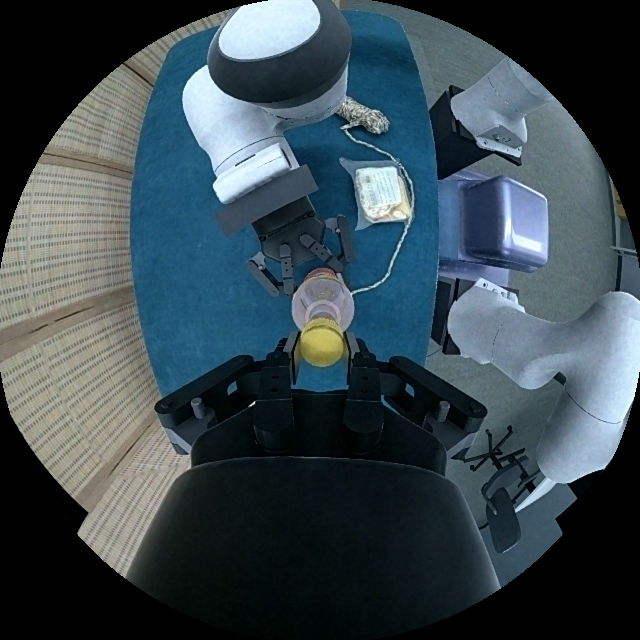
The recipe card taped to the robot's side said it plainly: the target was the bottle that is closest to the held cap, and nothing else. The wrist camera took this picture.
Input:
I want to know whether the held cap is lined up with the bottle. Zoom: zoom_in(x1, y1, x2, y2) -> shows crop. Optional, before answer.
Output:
zoom_in(280, 280, 380, 380)
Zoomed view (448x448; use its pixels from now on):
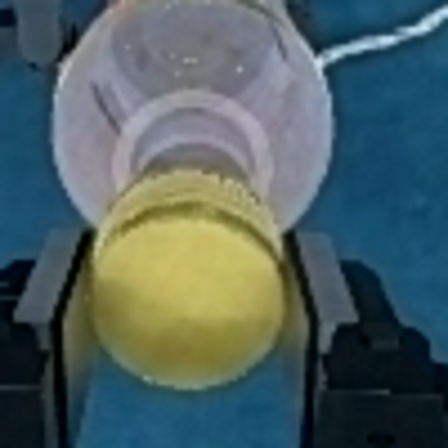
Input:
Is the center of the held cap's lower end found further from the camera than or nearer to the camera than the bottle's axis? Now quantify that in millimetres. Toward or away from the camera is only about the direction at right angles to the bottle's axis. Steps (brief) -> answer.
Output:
Leading end at (188, 253), bottle at (192, 199)
Gap along the axis ≈ 21.5 mm
Pushed straight on, it lands at (190, 211)
Its miss has a component of 11.6 px further from the camera
Scale that way ≈ 5.13 px/mm
Offset = 11.6 / 5.13 = 2.3 mm
Answer: further, 2.3 mm
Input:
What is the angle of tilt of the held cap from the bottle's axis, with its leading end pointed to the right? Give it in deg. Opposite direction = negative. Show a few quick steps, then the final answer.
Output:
Leading end at (188, 253)
20 mm back along its center line: (187, 303)
If it were straight, that would be at (186, 303)
The difference has a component of 0.9 px to the right
At about 6.84 px/mm, that's 0.9 / 6.84 = 0.1 mm
Its rear end leans asin(0.1 / 20) = 0° that way
Answer: 0
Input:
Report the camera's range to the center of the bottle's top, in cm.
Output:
18.4 cm
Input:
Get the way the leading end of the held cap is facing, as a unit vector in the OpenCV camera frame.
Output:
[0.01, -0.30, 0.95]
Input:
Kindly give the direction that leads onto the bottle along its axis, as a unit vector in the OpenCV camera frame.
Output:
[0.02, -0.29, 0.96]
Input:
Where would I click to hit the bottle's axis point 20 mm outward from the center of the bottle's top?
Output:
(191, 237)
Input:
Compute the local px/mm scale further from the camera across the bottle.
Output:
5.1
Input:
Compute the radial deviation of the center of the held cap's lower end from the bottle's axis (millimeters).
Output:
2.3 mm
